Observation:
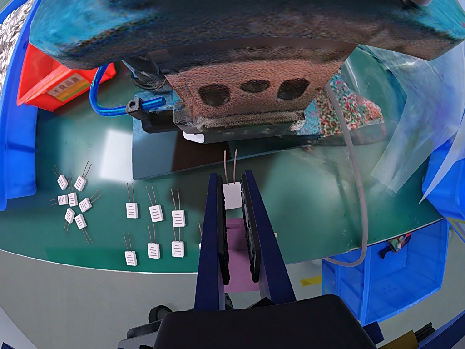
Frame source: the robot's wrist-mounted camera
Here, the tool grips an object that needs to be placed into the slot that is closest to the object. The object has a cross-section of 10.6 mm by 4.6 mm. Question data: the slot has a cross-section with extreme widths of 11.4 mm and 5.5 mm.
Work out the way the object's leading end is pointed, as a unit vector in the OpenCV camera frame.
[0.07, 0.93, 0.35]

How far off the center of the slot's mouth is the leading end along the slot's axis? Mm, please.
16.6 mm

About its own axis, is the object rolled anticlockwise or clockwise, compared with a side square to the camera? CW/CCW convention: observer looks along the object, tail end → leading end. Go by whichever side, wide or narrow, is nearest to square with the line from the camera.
anticlockwise

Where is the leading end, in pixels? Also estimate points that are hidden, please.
(233, 207)

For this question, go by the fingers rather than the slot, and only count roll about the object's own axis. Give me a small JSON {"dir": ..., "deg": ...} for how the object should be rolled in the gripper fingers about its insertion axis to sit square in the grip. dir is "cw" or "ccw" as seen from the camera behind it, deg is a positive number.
{"dir": "cw", "deg": 10}

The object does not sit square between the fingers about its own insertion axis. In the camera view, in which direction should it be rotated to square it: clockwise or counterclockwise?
Clockwise

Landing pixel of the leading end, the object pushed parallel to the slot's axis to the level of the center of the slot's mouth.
(235, 230)

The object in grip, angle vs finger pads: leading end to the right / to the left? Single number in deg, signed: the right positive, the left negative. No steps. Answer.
0

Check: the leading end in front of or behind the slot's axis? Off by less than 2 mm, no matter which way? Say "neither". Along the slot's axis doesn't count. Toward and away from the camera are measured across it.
in front

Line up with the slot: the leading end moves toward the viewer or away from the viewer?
away

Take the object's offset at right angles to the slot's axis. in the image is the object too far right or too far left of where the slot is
too far right

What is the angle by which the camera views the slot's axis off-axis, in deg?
57

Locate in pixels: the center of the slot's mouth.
(232, 226)

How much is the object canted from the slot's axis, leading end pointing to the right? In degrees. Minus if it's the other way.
-1

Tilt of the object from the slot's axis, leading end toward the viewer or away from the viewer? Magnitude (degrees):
1 degree away

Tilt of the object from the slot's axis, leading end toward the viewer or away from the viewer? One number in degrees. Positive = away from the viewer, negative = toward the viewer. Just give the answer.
+1

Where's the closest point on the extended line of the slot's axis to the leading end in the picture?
(229, 203)
